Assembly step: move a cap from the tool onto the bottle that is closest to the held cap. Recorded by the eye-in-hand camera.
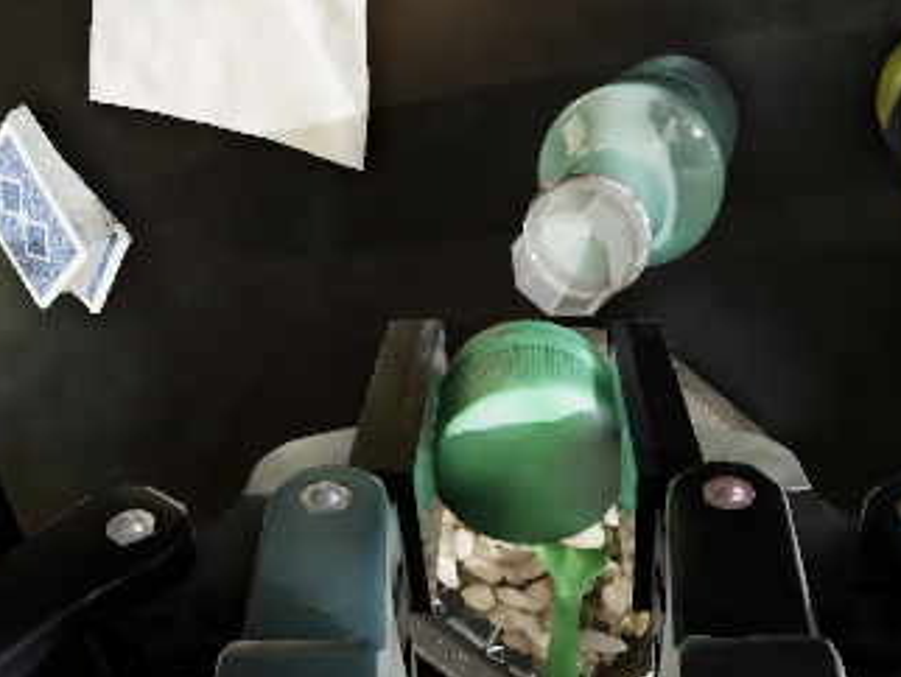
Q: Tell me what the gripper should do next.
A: Swing the cap's back end 16 deg left, pivoting on its leading end. Move the cap 3.8 mm left and 6.7 mm toward the top of the picture. Then push it straight on.
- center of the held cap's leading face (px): (528, 397)
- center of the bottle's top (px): (564, 266)
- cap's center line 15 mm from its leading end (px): (528, 456)
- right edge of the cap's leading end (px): (615, 394)
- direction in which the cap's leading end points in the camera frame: [-0.05, -0.34, 0.94]
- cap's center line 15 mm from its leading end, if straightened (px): (495, 452)
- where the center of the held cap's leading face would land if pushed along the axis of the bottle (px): (585, 302)
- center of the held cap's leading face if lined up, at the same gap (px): (501, 352)
